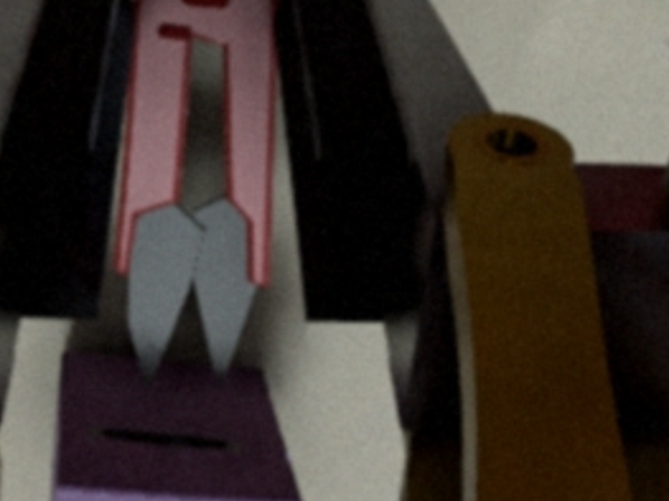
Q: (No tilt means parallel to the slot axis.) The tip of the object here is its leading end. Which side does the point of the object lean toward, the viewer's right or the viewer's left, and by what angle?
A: The viewer's right, 4°
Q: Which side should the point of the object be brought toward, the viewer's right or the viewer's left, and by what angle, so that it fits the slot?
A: The viewer's left, 4°
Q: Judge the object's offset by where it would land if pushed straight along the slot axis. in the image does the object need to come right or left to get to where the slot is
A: left
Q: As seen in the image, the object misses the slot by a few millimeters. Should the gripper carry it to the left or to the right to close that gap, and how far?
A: To the left, 2 mm
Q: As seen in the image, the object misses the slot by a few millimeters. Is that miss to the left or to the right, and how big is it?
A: To the right, 2 mm
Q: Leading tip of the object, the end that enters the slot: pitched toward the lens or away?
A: Away
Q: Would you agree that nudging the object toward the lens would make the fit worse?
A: No
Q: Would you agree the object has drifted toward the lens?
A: No
